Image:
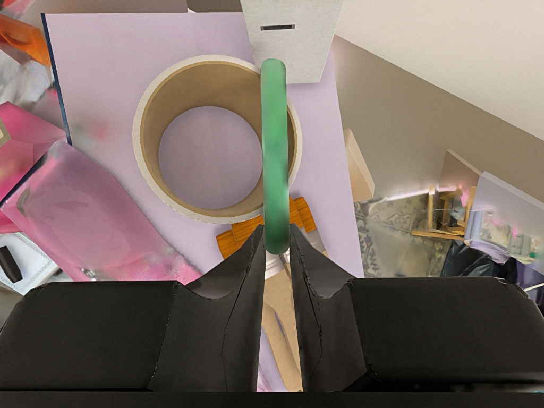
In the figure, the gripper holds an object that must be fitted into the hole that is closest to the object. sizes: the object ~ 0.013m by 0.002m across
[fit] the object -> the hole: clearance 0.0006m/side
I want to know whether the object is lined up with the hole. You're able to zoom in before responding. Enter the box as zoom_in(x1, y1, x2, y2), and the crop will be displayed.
zoom_in(180, 0, 350, 170)
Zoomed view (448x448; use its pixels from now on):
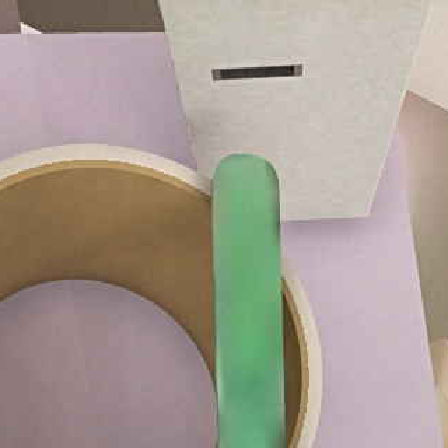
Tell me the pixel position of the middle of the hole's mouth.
(257, 72)
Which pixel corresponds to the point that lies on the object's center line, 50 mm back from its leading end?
(250, 416)
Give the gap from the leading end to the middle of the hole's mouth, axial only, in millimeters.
16 mm
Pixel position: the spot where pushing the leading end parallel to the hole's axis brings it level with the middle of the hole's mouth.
(242, 72)
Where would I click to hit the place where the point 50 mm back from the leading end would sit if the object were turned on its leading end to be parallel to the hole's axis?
(251, 416)
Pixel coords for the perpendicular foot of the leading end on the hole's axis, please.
(259, 156)
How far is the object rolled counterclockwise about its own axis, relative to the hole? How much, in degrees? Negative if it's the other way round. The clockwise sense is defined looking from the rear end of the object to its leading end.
-14
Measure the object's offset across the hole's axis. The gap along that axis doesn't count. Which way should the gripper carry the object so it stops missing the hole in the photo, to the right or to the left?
It should carry it to the right.
